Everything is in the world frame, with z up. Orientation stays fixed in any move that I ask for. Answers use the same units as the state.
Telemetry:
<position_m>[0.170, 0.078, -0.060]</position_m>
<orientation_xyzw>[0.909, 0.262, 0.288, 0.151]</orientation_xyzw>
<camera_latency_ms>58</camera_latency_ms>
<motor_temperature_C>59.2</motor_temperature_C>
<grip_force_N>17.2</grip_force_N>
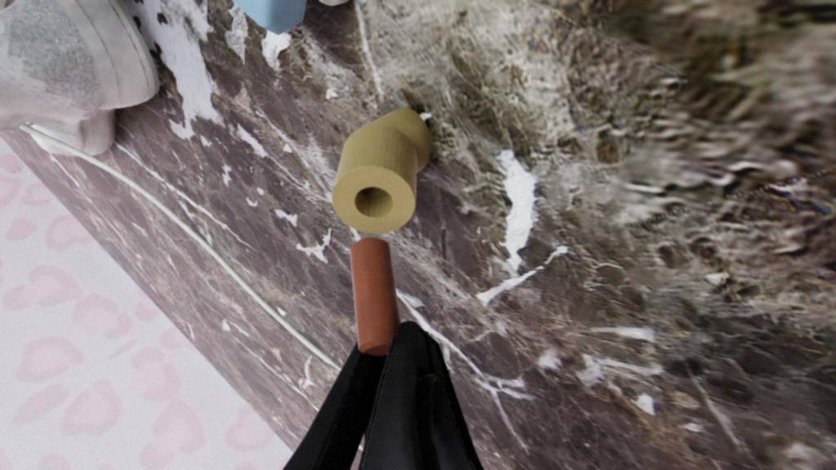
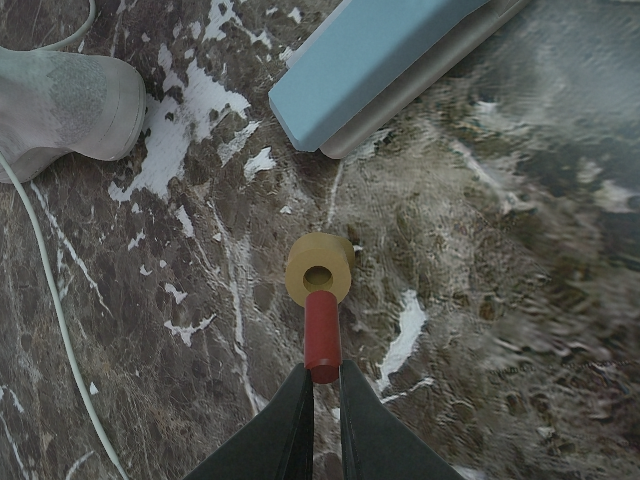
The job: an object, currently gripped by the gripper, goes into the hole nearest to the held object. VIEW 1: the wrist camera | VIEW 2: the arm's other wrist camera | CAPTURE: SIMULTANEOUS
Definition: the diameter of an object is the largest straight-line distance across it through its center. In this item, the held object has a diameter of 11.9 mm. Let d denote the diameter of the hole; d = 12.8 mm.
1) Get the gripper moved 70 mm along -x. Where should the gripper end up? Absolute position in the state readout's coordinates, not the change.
[0.100, 0.078, -0.060]
